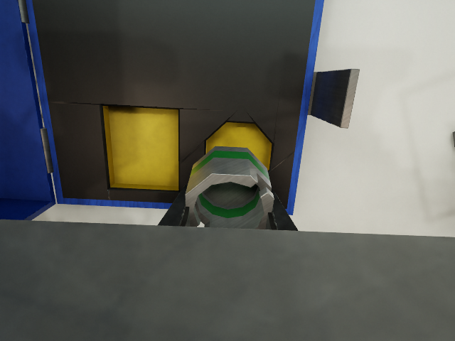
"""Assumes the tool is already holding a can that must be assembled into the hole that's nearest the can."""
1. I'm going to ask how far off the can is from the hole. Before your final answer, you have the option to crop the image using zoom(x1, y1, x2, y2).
zoom(170, 90, 310, 230)
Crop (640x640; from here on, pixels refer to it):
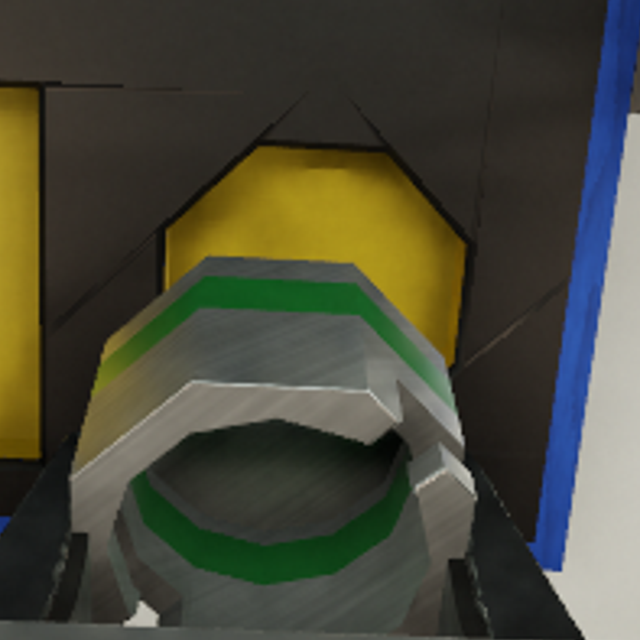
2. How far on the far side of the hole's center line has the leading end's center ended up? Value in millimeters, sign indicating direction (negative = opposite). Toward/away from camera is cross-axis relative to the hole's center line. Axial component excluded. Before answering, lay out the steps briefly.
Leading end at [271, 408], hole at [311, 301]
Gap along the axis ≈ 27.0 mm
Pushed straight in, it lands at [271, 343]
Its miss has a component of 39.7 px away from the camera
Scale that way ≈ 6.55 px/mm
Offset = 39.7 / 6.55 = 6.1 mm
Answer: 6.1
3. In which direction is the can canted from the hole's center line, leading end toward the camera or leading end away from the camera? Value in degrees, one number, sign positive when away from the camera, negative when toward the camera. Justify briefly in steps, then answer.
If it were straight, the can would be seen about 21° from end-on
It's seen about 31° from end-on
Its rear end leans 31 - 21 = 10° away from the camera, so its leading end points toward the camera
Answer: -10
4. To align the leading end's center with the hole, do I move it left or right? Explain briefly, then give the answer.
Leading end at [271, 408], hole at [311, 301]
Gap along the axis ≈ 27.0 mm
Pushed straight in, it lands at [271, 343]
Its miss has a component of 42.5 px left
Scale that way ≈ 6.83 px/mm
Offset = 42.5 / 6.83 = 6.2 mm
Answer: right
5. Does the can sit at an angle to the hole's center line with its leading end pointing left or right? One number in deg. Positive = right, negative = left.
1
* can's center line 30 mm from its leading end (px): [268, 556]
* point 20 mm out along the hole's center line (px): [316, 342]
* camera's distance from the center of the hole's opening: 17.9 cm
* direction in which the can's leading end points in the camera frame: [0.02, -0.49, 0.87]
